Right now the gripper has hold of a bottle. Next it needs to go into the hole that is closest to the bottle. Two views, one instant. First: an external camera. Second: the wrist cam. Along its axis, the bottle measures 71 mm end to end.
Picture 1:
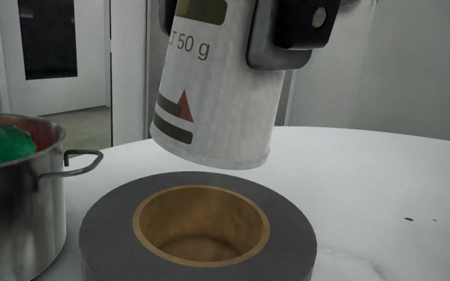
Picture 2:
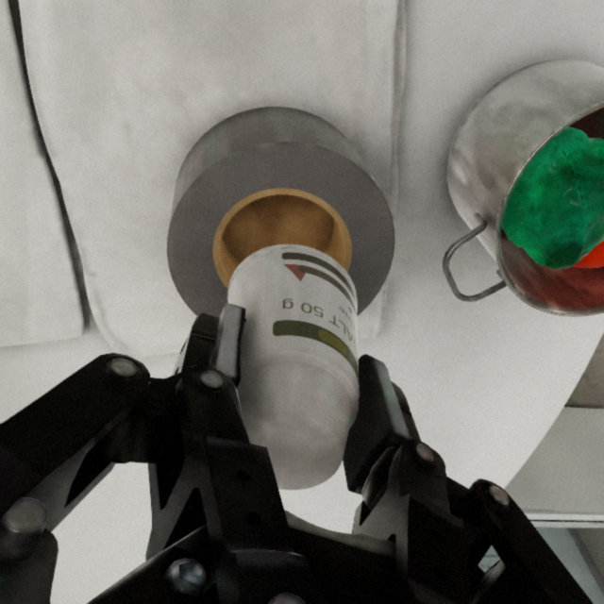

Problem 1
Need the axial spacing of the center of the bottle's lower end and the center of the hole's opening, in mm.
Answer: 31.9 mm
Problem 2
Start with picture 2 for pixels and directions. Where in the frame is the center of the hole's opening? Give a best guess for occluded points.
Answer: (283, 254)
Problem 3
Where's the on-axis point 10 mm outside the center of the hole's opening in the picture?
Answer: (286, 267)
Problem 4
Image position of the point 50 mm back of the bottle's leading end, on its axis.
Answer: (287, 404)
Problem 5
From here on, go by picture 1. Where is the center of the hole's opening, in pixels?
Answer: (202, 217)
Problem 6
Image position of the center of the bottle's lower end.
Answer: (209, 140)
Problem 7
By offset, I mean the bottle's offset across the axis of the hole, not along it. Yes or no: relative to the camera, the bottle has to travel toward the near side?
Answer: Yes
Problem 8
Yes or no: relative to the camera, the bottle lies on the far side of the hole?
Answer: Yes
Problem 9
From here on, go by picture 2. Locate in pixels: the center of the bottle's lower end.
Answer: (292, 300)
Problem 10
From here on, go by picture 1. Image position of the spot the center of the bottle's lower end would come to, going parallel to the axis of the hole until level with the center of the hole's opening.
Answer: (203, 216)
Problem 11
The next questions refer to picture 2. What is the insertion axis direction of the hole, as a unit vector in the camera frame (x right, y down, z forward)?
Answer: [-0.12, -0.54, 0.84]
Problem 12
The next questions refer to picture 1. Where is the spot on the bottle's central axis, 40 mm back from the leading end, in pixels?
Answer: (237, 28)
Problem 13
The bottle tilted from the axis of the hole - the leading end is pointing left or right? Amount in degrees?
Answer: Left, 8°
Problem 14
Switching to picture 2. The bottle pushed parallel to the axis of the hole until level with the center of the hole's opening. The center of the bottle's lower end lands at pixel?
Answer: (284, 257)
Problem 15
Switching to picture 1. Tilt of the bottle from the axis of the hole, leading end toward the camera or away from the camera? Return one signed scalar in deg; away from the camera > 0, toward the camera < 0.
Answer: 1
